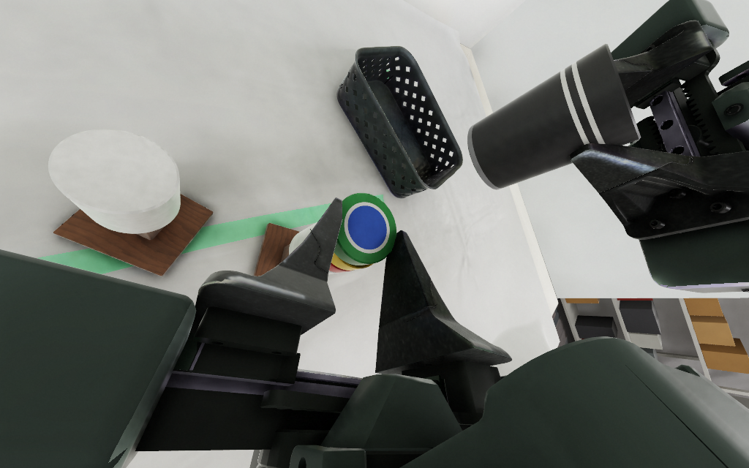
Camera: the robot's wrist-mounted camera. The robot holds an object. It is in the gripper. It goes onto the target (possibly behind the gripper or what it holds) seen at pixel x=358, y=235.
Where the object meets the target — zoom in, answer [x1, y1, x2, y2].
[260, 170, 400, 310]
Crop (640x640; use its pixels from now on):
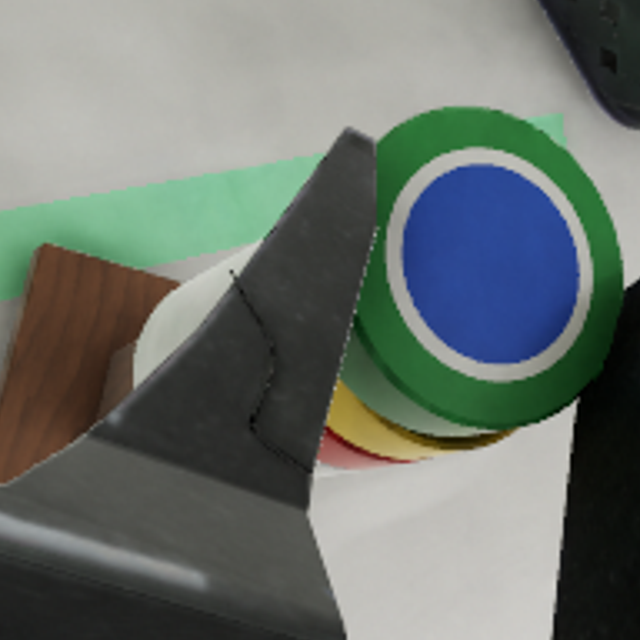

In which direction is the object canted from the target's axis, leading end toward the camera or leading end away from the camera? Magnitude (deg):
7° away

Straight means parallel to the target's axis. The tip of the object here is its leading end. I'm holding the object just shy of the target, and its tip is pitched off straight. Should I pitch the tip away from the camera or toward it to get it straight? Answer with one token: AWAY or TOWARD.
TOWARD

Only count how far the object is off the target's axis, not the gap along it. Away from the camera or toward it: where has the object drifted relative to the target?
Toward it

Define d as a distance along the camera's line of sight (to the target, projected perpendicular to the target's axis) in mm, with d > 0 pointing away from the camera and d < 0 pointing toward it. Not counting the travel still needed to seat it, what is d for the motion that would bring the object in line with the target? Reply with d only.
2.1
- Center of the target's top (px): [452, 300]
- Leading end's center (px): [445, 282]
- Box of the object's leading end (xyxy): [299, 134, 572, 436]
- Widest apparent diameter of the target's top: 300 px
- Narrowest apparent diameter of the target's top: 239 px
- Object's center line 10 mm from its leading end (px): [482, 267]
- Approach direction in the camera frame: [-0.61, 0.21, 0.76]
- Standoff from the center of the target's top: 2.9 mm
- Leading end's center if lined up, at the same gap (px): [464, 295]
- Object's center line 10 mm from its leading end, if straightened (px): [490, 265]
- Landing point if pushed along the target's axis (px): [433, 287]
